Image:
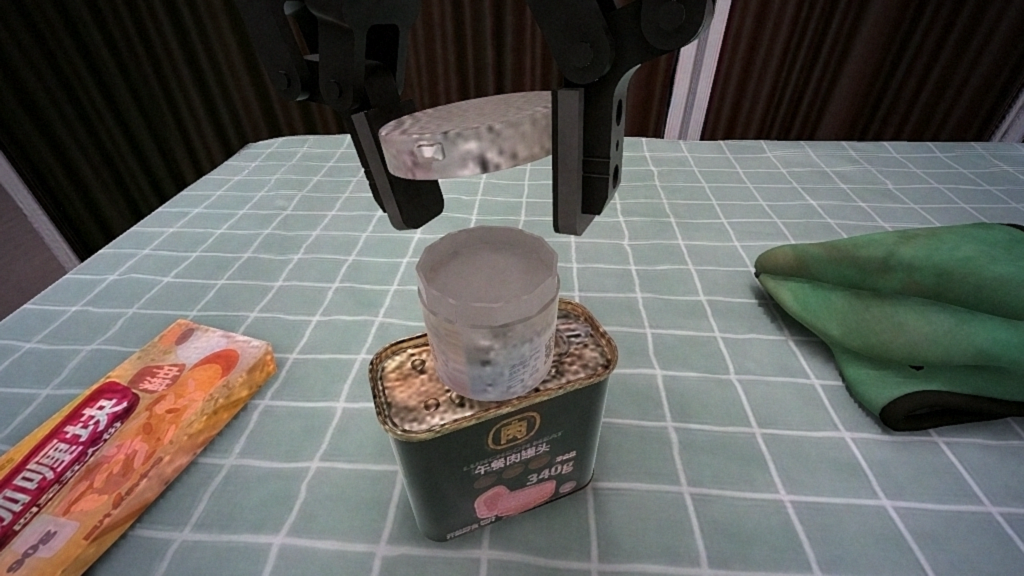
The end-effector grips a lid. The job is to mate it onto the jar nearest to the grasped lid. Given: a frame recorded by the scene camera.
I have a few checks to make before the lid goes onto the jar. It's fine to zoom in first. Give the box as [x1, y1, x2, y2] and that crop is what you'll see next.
[310, 30, 640, 360]
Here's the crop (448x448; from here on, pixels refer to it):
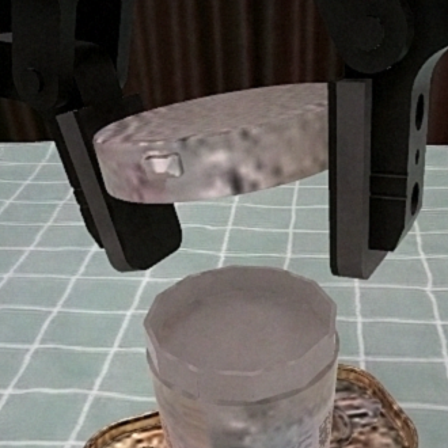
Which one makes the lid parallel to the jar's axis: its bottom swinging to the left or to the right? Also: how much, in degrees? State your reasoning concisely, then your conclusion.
Bottom at [233, 162]
10 mm back along its center line: [223, 113]
If it were straight, that would be at [230, 115]
The difference has a component of 6.2 px to the left
At about 4.86 px/mm, that's 6.2 / 4.86 = 1.3 mm
Its top leans asin(1.3 / 10) = 7° that way, so its bottom points to the right
Answer: left, 7°
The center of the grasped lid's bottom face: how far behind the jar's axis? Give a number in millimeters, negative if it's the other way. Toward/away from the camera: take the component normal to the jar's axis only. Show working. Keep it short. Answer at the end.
Bottom at [233, 162], jar at [241, 313]
Gap along the axis ≈ 39.0 mm
Pushed straight on, it lands at [242, 312]
Its miss has a component of 1.3 px away from the viewer
Scale that way ≈ 2.25 px/mm
Offset = 1.3 / 2.25 = 0.6 mm
Answer: 0.6
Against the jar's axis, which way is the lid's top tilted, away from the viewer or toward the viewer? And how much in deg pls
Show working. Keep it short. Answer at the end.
If it were straight, the lid would be seen about 69° from end-on
It's seen about 78° from end-on
Its top leans 78 - 69 = 9° away from the viewer, so its bottom points toward the viewer
Answer: away, 9°
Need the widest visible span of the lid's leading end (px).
257 px
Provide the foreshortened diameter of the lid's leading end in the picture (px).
57 px
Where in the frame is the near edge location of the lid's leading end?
[232, 196]
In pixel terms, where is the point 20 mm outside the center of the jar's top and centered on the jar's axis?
[237, 242]
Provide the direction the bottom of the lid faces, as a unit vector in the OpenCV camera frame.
[0.16, 0.86, 0.48]
